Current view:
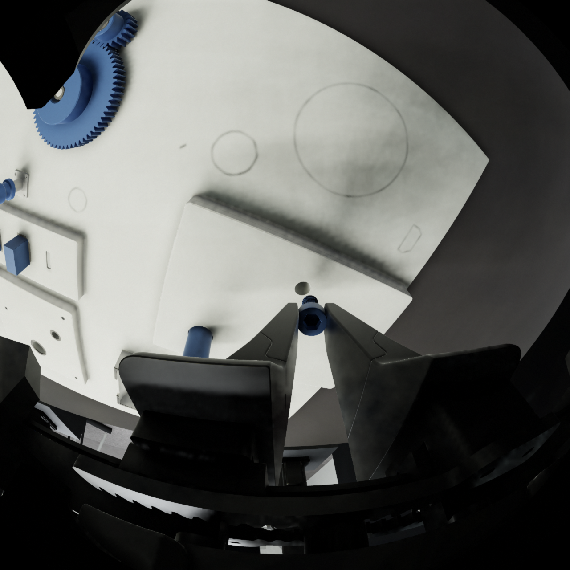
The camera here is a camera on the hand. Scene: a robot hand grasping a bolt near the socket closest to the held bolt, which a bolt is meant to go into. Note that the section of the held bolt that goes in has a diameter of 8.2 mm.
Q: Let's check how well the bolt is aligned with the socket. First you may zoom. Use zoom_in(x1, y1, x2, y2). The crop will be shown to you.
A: zoom_in(260, 270, 370, 380)
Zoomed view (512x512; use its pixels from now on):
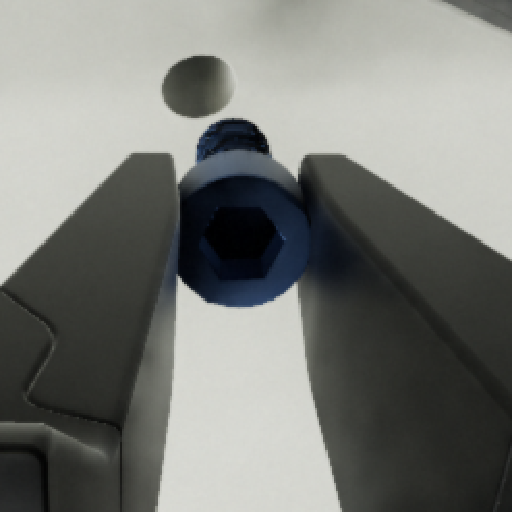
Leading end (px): (232, 152)
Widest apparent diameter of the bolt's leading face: 74 px
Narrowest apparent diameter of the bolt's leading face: 70 px
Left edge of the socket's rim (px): (163, 97)
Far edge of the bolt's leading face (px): (240, 186)
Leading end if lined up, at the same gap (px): (218, 161)
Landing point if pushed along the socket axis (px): (212, 78)
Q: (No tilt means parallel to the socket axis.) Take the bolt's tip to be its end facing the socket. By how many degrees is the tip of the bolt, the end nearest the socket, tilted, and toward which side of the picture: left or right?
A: 3° to the right
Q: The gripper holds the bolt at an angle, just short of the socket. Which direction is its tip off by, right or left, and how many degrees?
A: Right, 3 degrees
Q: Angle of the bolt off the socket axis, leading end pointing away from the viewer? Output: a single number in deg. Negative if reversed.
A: 22
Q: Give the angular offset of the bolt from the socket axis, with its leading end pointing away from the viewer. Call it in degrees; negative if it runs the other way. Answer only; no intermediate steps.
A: 22
